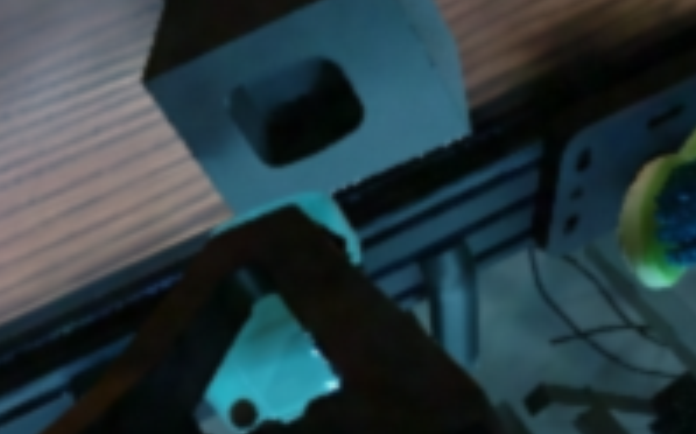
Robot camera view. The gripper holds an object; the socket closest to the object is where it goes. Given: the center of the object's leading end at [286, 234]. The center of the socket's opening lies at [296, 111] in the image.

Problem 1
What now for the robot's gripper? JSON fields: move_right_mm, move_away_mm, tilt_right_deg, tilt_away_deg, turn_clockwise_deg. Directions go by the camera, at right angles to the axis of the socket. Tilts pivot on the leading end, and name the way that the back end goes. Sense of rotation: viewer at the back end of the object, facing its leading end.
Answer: {"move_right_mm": 0.2, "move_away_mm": -4.7, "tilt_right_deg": -1, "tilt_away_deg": 0, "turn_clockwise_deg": 0}

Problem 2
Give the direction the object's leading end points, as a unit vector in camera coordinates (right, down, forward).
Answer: [0.00, -0.52, 0.86]

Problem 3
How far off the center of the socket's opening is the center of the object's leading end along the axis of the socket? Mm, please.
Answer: 32 mm
